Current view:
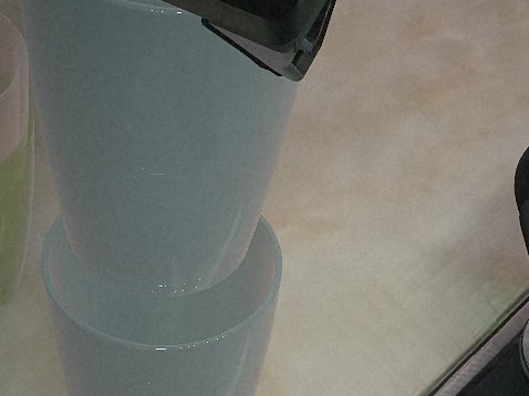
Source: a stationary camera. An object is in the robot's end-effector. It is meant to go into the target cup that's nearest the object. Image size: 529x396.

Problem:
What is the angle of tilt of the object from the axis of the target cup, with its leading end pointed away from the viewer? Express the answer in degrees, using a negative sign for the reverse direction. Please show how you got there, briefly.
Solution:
Leading end at [159, 233]
50 mm back along its center line: [165, 113]
If it were straight, that would be at [160, 118]
The difference has a component of 4.8 px away from the viewer
At about 2.27 px/mm, that's 4.8 / 2.27 = 2.1 mm
Its top leans asin(2.1 / 50) = 2° that way, so its leading end points toward the viewer
Answer: -2
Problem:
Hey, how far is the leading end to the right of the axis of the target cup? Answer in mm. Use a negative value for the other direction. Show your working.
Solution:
Leading end at [159, 233], target cup at [164, 256]
Gap along the axis ≈ 15.0 mm
Pushed straight in, it lands at [159, 264]
Its miss has a component of 4.4 px to the left
Scale that way ≈ 3.03 px/mm
Offset = 4.4 / 3.03 = 1.5 mm
Answer: -1.5
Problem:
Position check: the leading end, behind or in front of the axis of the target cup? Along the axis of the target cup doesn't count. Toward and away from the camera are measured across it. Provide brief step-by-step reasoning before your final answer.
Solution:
Leading end at [159, 233], target cup at [164, 256]
Gap along the axis ≈ 15.0 mm
Pushed straight in, it lands at [159, 264]
Its miss has a component of 8.4 px toward the viewer
Scale that way ≈ 2.22 px/mm
Offset = 8.4 / 2.22 = 3.8 mm
Answer: in front
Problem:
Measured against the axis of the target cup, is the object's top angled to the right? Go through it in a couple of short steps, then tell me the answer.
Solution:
Leading end at [159, 233]
50 mm back along its center line: [165, 113]
If it were straight, that would be at [160, 118]
The difference has a component of 4.9 px to the right
At about 3.45 px/mm, that's 4.9 / 3.45 = 1.4 mm
Its top leans asin(1.4 / 50) = 2° that way, so its leading end points to the left
Answer: yes
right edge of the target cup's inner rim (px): [277, 257]
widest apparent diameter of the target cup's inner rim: 227 px
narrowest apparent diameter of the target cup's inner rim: 166 px
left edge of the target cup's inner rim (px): [47, 254]
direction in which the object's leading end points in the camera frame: [-0.17, 0.67, 0.73]
